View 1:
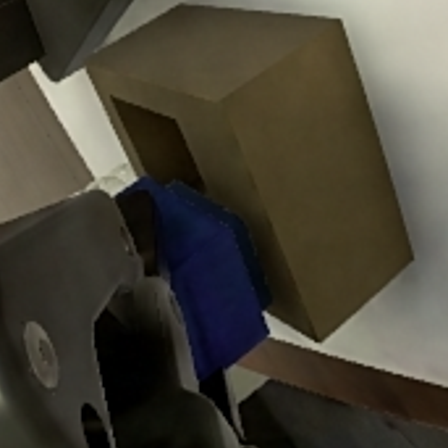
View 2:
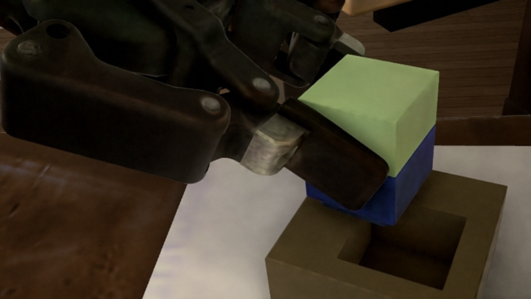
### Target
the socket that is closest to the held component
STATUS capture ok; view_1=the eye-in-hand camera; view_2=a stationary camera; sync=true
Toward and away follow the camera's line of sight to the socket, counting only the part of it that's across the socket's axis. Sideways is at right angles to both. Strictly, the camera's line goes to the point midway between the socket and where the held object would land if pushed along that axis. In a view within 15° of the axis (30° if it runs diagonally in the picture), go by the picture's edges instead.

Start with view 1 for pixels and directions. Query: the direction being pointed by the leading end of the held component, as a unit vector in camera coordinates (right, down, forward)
[0.78, -0.48, 0.41]

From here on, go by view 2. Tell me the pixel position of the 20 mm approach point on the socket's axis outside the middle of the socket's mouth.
(406, 189)

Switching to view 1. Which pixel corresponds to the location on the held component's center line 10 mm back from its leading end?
(188, 268)

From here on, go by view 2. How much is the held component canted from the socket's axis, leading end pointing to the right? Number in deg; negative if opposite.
1

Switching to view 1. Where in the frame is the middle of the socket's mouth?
(167, 166)

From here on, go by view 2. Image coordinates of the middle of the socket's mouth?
(403, 237)

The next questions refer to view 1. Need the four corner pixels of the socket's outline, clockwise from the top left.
(109, 95), (176, 119), (230, 242), (160, 203)

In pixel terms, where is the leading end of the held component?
(223, 241)

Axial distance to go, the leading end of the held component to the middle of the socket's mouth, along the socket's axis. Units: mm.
1.4 mm

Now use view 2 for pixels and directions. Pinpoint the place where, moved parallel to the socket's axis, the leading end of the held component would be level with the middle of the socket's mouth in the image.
(370, 196)

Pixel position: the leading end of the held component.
(370, 193)

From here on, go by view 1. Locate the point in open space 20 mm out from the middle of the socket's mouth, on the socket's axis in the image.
(95, 214)

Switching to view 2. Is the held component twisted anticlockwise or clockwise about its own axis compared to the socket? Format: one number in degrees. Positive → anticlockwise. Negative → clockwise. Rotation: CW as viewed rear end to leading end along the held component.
-7

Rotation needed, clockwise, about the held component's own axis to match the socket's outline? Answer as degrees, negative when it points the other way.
-7

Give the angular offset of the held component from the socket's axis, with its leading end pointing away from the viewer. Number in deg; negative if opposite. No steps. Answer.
0

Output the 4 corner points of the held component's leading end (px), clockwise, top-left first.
(353, 162), (421, 182), (389, 229), (317, 204)

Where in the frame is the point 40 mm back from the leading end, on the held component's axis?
(369, 93)

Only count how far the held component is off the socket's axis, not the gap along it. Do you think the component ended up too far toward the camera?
No

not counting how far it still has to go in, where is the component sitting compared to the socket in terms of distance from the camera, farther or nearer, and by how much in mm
farther, 18.9 mm

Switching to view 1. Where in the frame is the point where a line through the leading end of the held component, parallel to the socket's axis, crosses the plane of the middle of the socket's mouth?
(228, 238)

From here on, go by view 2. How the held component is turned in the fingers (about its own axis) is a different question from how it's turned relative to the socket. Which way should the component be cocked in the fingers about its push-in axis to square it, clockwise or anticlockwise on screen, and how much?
anticlockwise, 7°

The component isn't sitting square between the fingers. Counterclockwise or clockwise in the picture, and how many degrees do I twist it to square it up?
Counterclockwise, 7°

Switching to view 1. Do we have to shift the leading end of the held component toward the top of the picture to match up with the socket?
yes

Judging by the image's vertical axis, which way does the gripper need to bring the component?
Up
